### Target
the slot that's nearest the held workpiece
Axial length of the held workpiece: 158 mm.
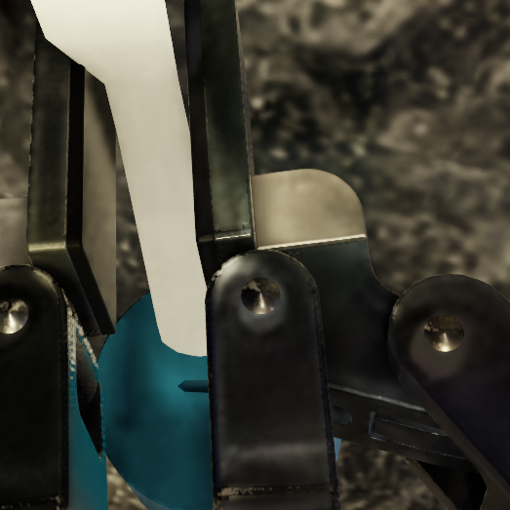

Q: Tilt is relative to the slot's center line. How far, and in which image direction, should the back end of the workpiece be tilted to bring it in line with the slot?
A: 2° to the left

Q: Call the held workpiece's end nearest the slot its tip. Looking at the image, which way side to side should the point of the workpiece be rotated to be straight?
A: Right

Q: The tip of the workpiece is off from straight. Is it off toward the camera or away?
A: toward

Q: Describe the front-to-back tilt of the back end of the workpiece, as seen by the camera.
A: Leaning away from the camera

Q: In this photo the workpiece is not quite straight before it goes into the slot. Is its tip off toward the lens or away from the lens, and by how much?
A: Toward the lens, 5°
